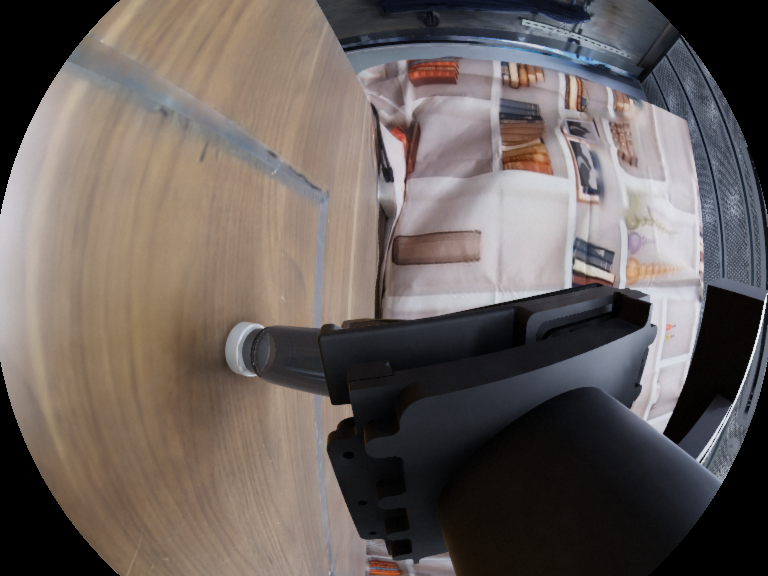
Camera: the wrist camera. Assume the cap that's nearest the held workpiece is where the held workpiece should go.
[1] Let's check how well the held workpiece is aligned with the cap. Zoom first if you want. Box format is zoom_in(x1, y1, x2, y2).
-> zoom_in(220, 280, 350, 410)
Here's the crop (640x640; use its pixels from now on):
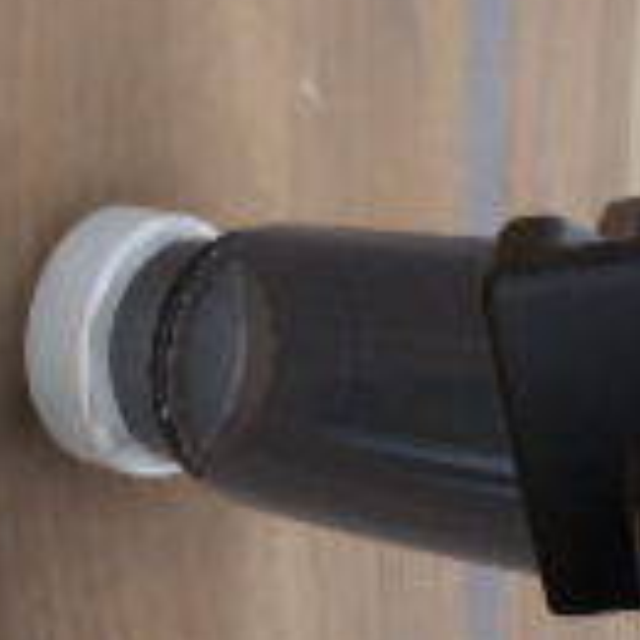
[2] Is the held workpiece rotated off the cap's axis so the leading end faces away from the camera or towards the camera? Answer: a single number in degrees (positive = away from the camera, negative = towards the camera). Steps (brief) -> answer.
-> If it were straight, the held workpiece would be seen about 53° from end-on
It's seen about 43° from end-on
Its tail end leans 53 - 43 = 10° towards the camera, so its leading end points away from the camera
Final answer: 10
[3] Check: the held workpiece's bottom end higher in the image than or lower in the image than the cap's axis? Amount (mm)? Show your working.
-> Leading end at [195, 351], cap at [172, 348]
Gap along the axis ≈ 4.0 mm
Pushed straight in, it lands at [172, 346]
Its miss has a component of 1.7 px up in the image
Scale that way ≈ 7.48 px/mm
Offset = 1.7 / 7.48 = 0.2 mm
Final answer: Higher, 0.2 mm
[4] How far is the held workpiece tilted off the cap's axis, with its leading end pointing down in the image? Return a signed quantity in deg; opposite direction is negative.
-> 2
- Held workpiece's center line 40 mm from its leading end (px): [433, 392]
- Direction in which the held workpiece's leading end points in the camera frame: [-0.93, 0.02, 0.36]
